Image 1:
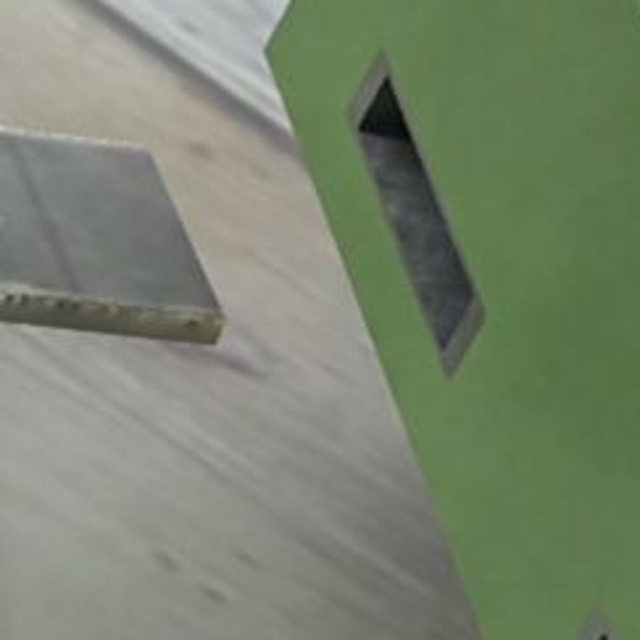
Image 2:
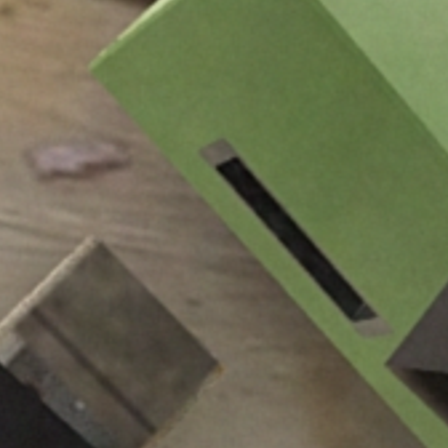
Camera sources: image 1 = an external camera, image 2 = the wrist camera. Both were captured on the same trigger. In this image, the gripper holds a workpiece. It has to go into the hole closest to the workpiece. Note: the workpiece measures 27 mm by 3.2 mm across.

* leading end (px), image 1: (182, 245)
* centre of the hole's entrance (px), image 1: (414, 211)
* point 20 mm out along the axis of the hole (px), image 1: (214, 173)
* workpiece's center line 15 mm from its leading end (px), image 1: (26, 226)
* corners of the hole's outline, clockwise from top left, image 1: (387, 72), (474, 297), (442, 354), (356, 129)
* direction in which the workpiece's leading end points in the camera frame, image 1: [0.87, 0.08, 0.48]
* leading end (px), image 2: (158, 302)
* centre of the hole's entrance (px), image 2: (296, 242)
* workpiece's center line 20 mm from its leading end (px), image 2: (61, 403)
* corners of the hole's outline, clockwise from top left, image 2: (213, 166), (236, 155), (379, 317), (352, 322)
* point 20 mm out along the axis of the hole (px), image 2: (209, 345)
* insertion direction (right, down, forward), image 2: [0.64, -0.61, 0.47]
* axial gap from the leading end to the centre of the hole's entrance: 15.9 mm
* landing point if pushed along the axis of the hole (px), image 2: (226, 227)
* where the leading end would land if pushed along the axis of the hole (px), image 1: (339, 274)
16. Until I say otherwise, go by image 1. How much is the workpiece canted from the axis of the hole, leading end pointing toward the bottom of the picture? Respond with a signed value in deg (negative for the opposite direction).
-3.4
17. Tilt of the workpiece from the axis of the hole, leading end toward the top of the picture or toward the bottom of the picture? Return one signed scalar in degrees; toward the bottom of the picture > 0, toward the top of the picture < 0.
-3.4
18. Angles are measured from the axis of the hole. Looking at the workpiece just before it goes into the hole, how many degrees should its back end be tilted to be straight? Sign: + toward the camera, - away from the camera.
+2.8°
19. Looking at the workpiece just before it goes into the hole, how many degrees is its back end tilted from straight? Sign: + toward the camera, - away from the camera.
-2.8°
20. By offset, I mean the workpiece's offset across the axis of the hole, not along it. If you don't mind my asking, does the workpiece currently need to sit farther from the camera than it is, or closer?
closer
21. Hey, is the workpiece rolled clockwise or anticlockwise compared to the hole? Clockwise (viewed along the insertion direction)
anticlockwise
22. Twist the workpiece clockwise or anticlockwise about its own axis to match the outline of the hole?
clockwise
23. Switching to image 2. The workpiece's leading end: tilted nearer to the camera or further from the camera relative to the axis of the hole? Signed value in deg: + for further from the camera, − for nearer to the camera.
-4.2
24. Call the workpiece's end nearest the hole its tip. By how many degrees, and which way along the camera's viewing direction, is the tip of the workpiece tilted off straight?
4.2° toward the camera
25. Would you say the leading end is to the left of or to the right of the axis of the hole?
left
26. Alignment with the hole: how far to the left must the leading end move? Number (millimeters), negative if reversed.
-9.0
